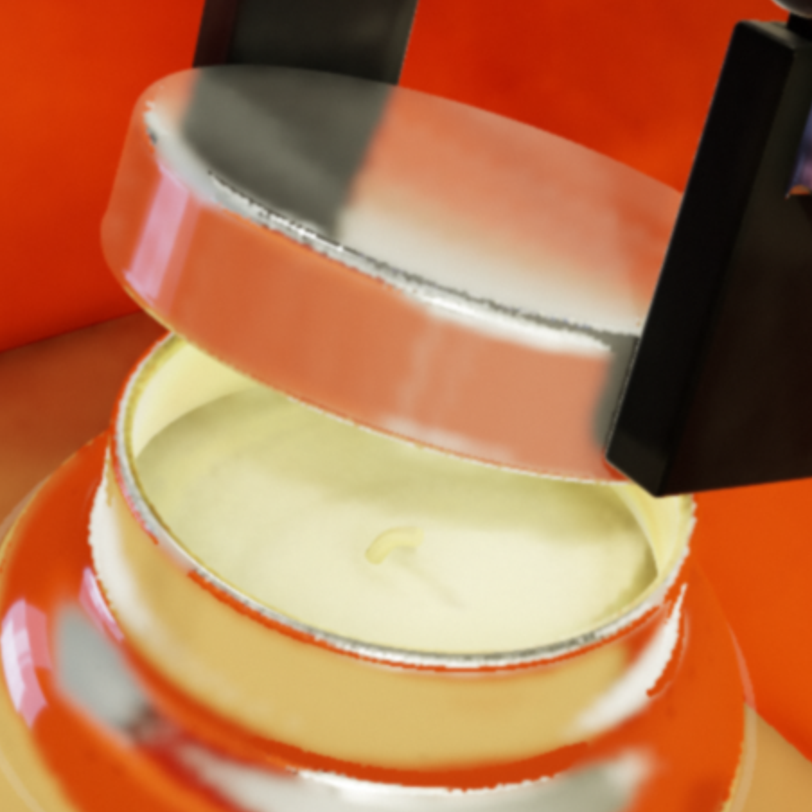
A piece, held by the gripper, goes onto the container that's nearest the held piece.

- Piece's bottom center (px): (431, 321)
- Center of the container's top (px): (410, 450)
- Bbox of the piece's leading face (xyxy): [99, 184, 753, 490]
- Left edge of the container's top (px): (115, 385)
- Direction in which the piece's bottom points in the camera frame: [-0.29, 0.87, 0.39]
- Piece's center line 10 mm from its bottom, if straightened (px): (450, 232)
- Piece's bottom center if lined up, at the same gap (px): (438, 325)
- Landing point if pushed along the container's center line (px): (403, 447)
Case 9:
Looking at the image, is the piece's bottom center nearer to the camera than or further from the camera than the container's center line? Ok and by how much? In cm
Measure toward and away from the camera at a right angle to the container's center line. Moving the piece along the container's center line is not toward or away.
0.0 cm
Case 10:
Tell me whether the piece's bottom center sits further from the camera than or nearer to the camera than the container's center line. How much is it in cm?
0.0 cm
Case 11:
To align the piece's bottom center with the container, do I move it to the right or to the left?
Right
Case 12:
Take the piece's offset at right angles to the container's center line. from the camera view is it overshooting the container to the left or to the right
to the left
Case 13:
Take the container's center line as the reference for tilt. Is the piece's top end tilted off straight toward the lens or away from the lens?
Away from the lens, 15 degrees.
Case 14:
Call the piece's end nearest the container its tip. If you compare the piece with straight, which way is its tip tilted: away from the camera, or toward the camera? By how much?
Toward the camera, 15 degrees
